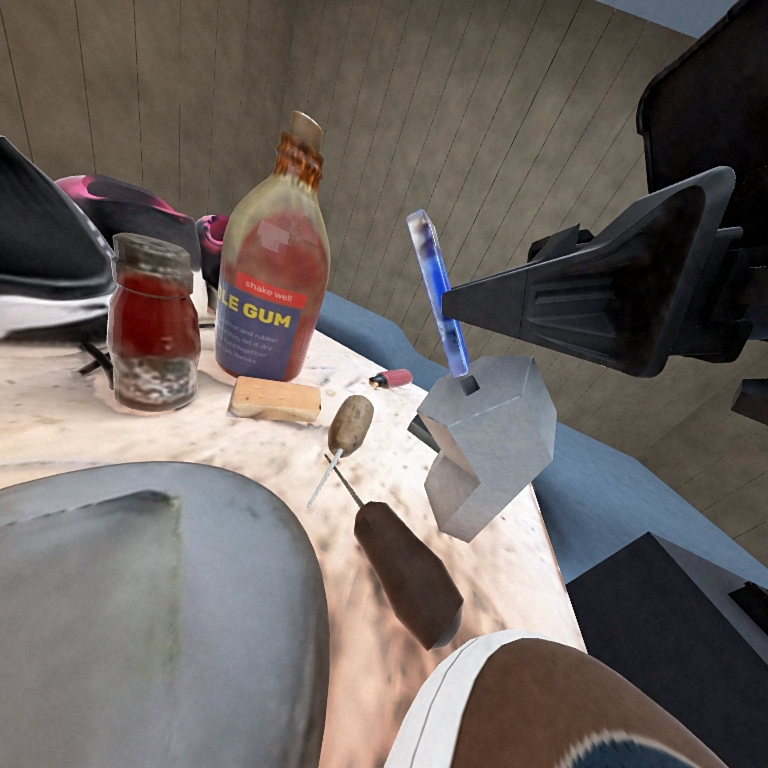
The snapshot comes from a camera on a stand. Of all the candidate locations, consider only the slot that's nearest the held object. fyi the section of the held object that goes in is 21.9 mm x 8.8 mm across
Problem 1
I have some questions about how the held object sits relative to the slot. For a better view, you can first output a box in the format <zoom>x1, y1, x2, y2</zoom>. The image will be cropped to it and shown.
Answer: <zoom>290, 200, 550, 460</zoom>
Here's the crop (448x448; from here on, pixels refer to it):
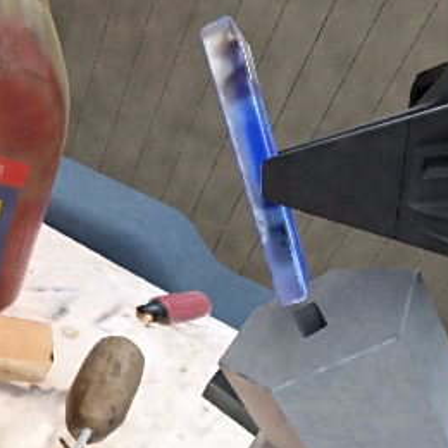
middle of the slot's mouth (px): [308, 319]
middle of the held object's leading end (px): [295, 293]
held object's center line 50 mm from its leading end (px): [254, 146]
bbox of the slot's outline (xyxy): [291, 302, 327, 338]
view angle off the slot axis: 64°
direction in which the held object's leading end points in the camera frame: [0.36, 0.88, 0.32]
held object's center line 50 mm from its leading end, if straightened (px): [224, 162]
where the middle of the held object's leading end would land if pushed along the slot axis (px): [306, 313]
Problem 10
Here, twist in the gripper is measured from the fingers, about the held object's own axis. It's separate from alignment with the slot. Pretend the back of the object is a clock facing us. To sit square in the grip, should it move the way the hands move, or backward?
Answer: It should move backward, 12°.
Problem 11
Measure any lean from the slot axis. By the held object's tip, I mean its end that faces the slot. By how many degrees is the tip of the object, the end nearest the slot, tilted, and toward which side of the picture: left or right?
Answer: 12° to the left
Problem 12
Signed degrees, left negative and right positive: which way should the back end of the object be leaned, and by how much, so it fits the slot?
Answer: -12°
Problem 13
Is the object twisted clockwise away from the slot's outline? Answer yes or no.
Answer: Yes
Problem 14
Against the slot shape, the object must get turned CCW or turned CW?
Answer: CCW
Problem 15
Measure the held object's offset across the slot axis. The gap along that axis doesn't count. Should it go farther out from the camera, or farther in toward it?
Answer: Farther in toward the camera, 4.5 mm.
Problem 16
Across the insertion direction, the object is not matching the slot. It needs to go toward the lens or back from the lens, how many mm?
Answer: Toward the lens, 4.5 mm.
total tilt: 12°
